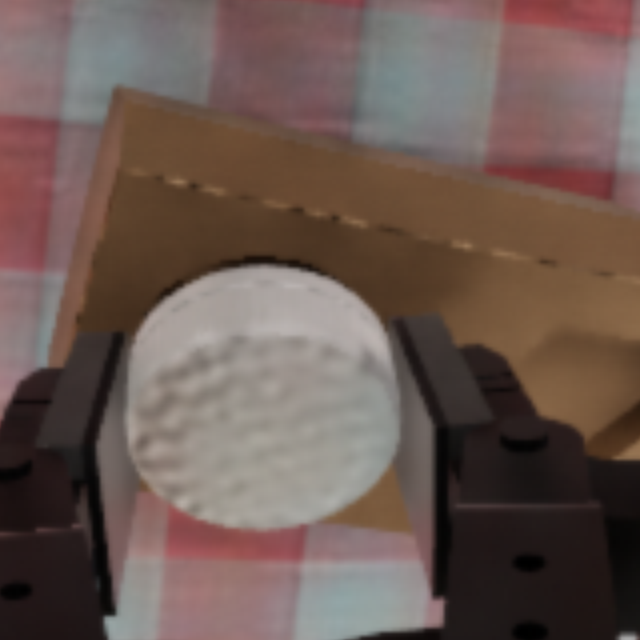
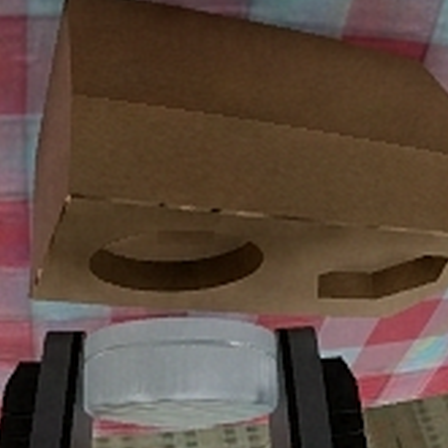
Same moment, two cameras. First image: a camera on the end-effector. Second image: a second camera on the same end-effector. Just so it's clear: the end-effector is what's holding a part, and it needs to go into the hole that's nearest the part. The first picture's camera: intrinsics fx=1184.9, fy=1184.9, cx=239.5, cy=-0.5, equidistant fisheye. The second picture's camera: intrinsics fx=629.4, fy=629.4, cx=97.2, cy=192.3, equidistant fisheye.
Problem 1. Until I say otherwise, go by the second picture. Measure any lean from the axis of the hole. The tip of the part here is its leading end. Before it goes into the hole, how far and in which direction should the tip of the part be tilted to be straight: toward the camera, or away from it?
1.8° toward the camera
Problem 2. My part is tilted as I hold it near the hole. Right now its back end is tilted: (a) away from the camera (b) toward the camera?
b
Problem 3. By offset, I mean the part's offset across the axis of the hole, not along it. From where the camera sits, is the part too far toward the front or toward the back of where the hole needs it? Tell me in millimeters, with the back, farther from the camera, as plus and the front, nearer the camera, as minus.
-14.0 mm
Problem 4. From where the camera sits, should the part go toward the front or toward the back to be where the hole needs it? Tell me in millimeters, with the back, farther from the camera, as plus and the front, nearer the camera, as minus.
+14.0 mm
